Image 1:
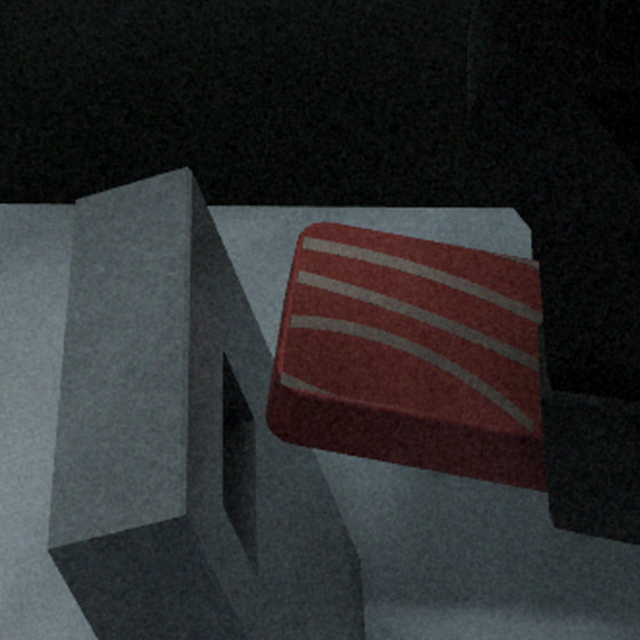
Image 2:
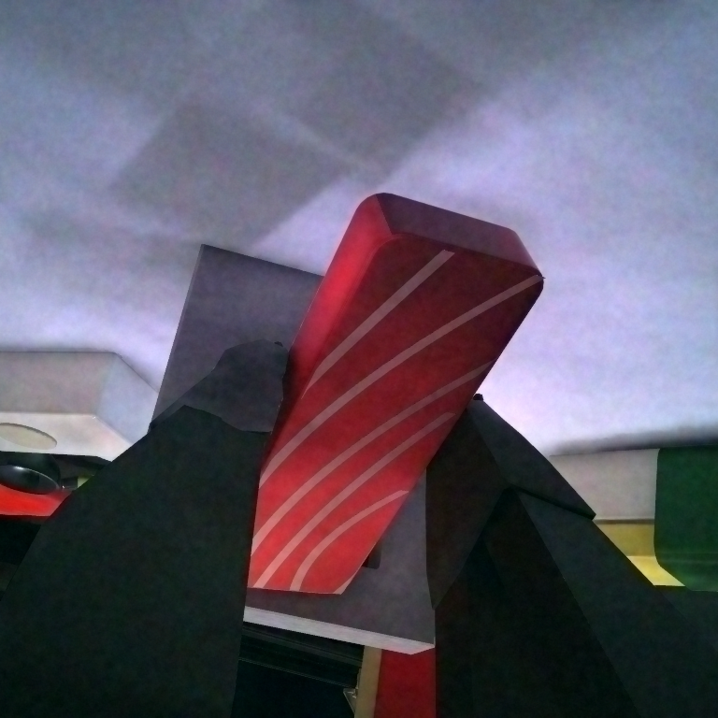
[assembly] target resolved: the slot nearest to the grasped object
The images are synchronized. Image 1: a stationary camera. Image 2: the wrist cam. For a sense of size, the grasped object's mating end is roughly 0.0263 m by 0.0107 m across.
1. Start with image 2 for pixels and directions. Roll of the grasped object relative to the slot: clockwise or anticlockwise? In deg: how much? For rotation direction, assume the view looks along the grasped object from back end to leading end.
Anticlockwise, 12°

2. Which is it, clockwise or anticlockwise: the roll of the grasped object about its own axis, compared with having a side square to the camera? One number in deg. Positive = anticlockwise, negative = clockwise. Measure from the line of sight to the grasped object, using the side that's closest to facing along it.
31

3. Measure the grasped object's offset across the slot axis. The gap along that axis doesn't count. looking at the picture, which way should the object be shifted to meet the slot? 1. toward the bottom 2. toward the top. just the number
2

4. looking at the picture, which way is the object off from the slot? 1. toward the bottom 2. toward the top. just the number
1
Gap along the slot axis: 9.3 mm
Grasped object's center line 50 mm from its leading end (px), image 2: (386, 366)
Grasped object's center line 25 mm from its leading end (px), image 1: (488, 365)
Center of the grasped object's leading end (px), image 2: (272, 566)

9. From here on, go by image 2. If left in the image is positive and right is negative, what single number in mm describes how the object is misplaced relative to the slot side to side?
+9.8 mm

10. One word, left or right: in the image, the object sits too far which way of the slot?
left
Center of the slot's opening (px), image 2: (316, 524)
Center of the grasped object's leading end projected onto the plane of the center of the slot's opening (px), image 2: (265, 575)
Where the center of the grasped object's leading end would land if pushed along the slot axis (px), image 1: (207, 346)

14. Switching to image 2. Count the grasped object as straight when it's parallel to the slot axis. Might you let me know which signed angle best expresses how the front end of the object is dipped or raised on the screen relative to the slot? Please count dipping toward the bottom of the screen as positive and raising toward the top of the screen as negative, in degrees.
+26°
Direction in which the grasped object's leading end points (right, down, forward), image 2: [-0.40, 0.73, 0.55]
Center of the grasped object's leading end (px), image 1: (281, 326)
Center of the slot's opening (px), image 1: (239, 460)

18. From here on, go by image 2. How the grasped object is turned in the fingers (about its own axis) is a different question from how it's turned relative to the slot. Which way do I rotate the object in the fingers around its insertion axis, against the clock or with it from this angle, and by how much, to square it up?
With the clock, 11°

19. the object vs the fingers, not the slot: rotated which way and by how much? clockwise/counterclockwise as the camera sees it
counterclockwise, 11°
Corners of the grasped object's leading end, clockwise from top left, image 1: (301, 219), (273, 383), (260, 436), (288, 274)
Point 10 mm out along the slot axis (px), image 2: (326, 512)
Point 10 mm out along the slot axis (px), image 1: (318, 440)
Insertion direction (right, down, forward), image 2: [-0.25, 0.40, 0.88]
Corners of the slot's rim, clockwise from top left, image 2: (253, 479), (387, 509), (379, 570), (240, 540)
